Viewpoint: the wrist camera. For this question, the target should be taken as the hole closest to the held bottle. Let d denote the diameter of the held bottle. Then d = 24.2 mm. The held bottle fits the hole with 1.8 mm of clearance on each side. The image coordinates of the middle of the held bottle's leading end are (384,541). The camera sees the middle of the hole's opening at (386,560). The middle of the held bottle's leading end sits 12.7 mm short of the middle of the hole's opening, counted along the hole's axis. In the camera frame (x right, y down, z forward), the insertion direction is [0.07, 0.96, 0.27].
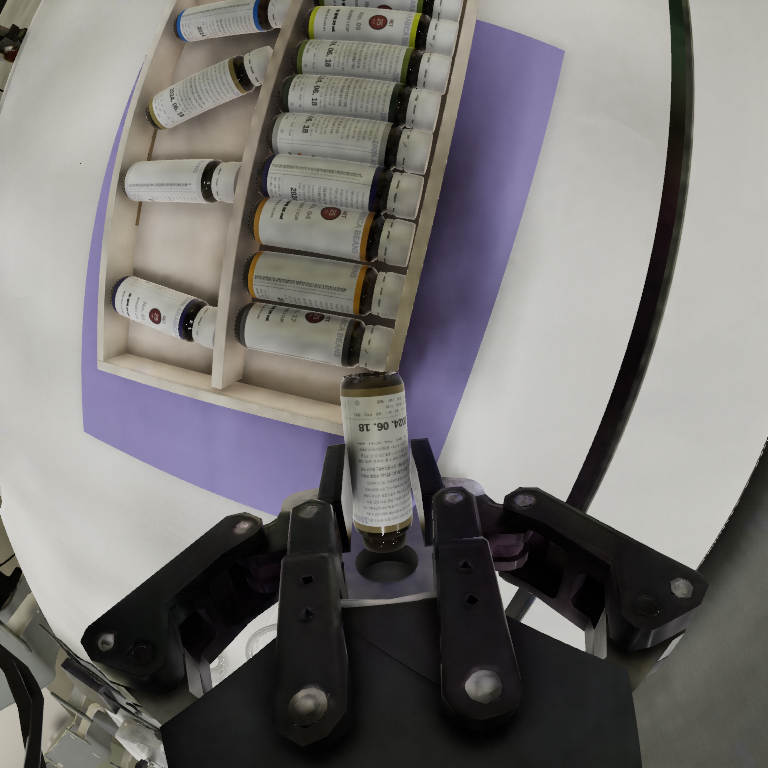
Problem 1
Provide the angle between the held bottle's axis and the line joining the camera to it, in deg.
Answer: 60.3

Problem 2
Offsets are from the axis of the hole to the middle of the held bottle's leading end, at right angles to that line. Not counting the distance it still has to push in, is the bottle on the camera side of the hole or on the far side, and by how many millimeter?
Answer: On the camera side, 2 mm.

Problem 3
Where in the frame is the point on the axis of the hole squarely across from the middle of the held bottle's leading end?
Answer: (384,539)

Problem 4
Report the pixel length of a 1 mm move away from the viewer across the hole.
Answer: 1.5

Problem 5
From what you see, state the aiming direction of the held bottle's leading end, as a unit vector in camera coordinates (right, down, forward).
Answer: [0.08, 0.99, 0.11]

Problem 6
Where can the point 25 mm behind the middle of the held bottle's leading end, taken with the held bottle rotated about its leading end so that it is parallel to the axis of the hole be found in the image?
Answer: (380,492)

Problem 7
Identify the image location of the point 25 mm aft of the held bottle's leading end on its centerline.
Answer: (380,487)

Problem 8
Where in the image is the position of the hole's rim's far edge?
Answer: (385,541)

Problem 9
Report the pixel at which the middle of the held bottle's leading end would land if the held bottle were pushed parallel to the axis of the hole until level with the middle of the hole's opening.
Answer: (386,563)

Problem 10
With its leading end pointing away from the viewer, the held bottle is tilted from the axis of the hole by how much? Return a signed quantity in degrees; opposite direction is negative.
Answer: -9.5

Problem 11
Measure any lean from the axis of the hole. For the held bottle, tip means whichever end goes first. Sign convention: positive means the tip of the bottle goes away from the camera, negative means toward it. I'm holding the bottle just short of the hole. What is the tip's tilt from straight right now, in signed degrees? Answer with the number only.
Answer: -9.5
